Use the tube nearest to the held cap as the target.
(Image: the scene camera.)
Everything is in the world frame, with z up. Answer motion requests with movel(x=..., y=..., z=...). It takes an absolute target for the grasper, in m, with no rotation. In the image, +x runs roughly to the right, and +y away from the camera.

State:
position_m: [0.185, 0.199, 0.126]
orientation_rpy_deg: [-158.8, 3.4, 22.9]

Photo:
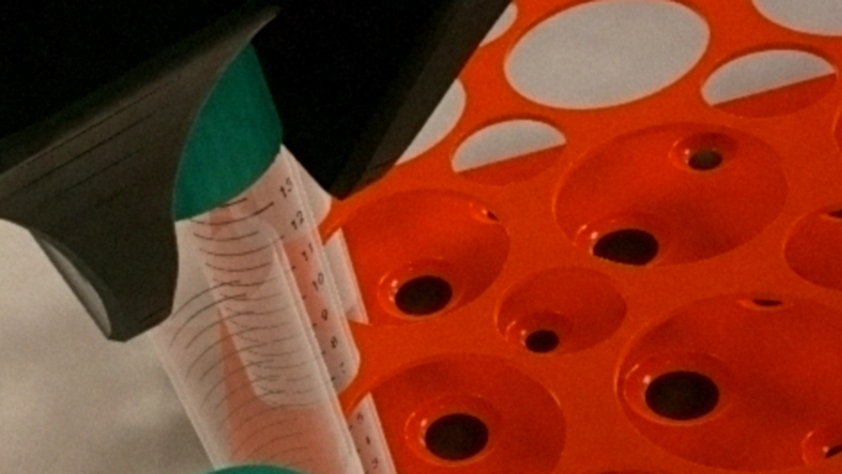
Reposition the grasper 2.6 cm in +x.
movel(x=0.211, y=0.199, z=0.126)
